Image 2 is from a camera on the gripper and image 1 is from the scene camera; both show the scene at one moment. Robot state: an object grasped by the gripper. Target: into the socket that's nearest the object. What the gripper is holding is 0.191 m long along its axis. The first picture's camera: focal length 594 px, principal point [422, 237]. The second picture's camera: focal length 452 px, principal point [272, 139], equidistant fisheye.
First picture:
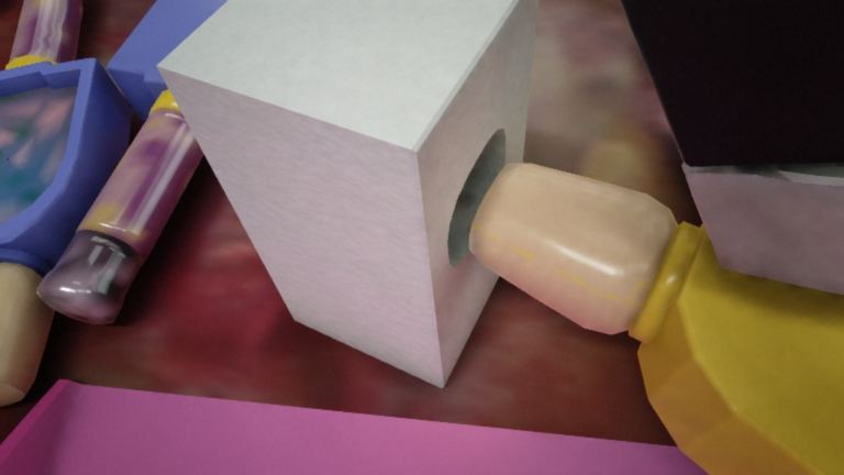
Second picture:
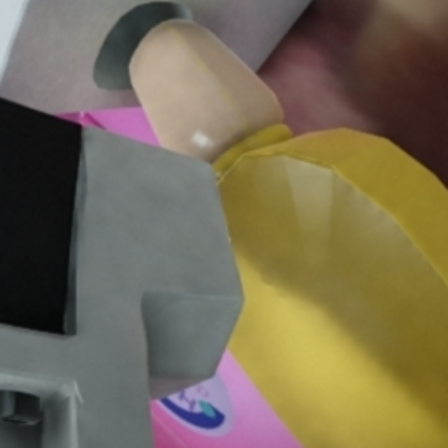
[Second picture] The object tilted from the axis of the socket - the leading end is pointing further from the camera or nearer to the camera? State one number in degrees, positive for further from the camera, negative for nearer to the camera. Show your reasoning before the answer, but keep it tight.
If it were straight, the object would be seen about 54° from end-on
It's seen about 58° from end-on
Its back end leans 58 - 54 = 4° further from the camera, so its leading end points nearer to the camera
Answer: -4

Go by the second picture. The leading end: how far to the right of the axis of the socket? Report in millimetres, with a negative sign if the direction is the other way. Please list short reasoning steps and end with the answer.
Leading end at [160, 45], socket at [143, 48]
Gap along the axis ≈ 0.8 mm
Pushed straight in, it lands at [159, 43]
Its miss has a component of 16.3 px to the right
Scale that way ≈ 4.07 px/mm
Offset = 16.3 / 4.07 = 4.0 mm
Answer: 4.0

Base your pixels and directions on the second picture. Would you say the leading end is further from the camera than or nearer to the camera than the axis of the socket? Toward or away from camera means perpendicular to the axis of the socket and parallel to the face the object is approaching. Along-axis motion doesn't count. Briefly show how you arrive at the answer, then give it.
The second picture: leading end at [160, 45], socket at [143, 48]
The first picture: leading end at [485, 205], socket at [478, 198]
Let g be the gap along the axis, d the offset away from the second picture's camera, and s the offset to the right in the second picture
s ≈ 4.0 mm
In the second picture it looks 2.0 mm out along the axis: 0.79 g + 0.61 d - 0.01 s = 2.0
In the first picture it looks 0.9 mm across the axis (down is positive): 0.95 d - 0.31 s = 0.9
Solving: g = 0.8 mm, d = 2.3 mm
Answer: Further
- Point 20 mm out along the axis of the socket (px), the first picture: [574, 231]
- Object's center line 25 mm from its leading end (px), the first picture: [600, 255]
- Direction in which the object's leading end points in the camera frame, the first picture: [-0.86, -0.40, 0.30]
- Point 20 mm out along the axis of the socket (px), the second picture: [184, 106]
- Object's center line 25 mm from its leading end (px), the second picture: [215, 121]
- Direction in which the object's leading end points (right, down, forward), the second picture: [-0.59, -0.77, 0.25]
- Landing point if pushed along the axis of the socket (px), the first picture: [482, 204]
